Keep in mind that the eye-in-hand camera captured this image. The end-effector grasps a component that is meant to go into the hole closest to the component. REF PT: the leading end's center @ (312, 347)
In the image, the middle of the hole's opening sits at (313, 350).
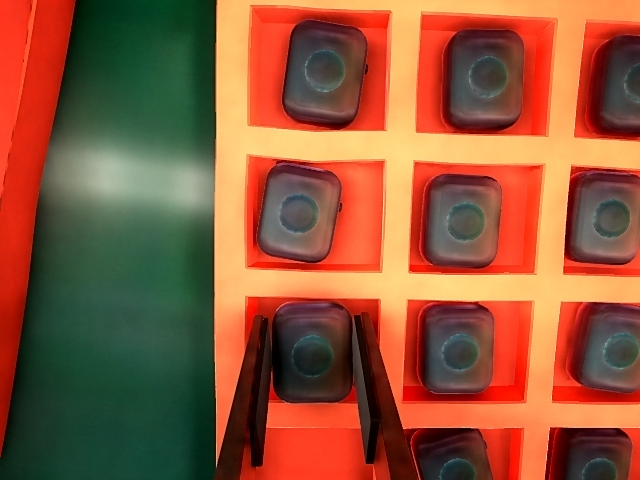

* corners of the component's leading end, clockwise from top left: (273, 300), (350, 299), (351, 394), (274, 395)
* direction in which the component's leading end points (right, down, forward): [-0.02, -0.02, 1.00]
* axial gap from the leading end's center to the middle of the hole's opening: 0.23 cm
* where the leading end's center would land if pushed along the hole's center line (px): (312, 346)
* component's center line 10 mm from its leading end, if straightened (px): (312, 355)

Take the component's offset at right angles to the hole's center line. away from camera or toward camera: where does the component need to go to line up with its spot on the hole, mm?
away from camera, 2.4 mm

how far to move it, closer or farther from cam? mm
farther, 2.4 mm

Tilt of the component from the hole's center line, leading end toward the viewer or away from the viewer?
away

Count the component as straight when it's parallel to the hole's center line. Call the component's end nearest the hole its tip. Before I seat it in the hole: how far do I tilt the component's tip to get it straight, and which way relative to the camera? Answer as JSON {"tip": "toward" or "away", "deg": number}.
{"tip": "toward", "deg": 4}

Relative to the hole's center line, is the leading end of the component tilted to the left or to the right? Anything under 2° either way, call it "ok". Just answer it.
ok

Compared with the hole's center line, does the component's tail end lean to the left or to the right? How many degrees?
left, 1°
